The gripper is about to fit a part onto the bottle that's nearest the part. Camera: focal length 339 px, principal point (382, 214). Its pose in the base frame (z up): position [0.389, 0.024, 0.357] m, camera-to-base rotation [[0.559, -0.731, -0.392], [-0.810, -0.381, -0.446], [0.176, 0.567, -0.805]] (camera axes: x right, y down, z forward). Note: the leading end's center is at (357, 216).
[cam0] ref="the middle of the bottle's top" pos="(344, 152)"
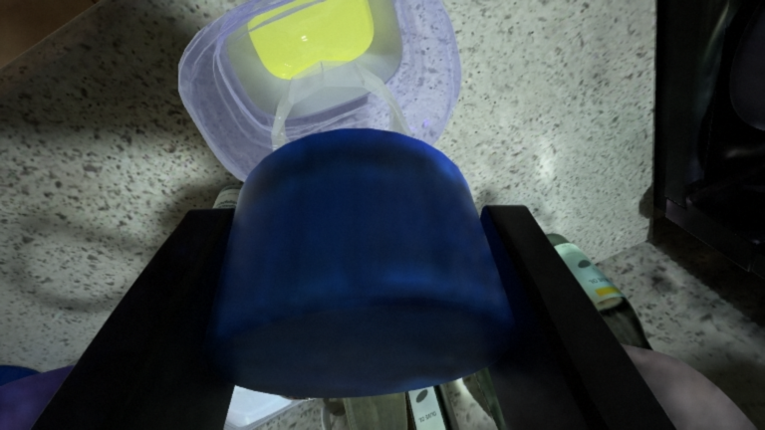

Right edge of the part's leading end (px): (468, 204)
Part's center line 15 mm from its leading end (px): (361, 289)
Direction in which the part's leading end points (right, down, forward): [-0.08, -0.78, 0.62]
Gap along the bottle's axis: 29.5 mm
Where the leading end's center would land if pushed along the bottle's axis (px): (344, 151)
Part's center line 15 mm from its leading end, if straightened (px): (369, 272)
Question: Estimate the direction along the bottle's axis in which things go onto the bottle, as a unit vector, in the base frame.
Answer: [0.00, 0.00, -1.00]
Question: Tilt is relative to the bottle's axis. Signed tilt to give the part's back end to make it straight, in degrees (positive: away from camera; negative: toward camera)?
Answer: -15°
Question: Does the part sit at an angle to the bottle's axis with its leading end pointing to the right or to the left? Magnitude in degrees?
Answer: 7 deg right
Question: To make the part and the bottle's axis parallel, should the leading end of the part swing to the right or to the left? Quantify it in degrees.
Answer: 7 deg left
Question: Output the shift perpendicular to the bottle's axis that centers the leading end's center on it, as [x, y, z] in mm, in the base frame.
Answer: [-0.2, -0.2, 0.0]
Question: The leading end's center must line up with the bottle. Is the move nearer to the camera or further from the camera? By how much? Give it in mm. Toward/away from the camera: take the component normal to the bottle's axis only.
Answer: 0.3 mm further
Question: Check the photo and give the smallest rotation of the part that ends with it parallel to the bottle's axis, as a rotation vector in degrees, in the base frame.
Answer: [-5, 16, 0]
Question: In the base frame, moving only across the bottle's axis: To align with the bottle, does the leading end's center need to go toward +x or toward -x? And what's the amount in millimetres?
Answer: 0.2 mm -x
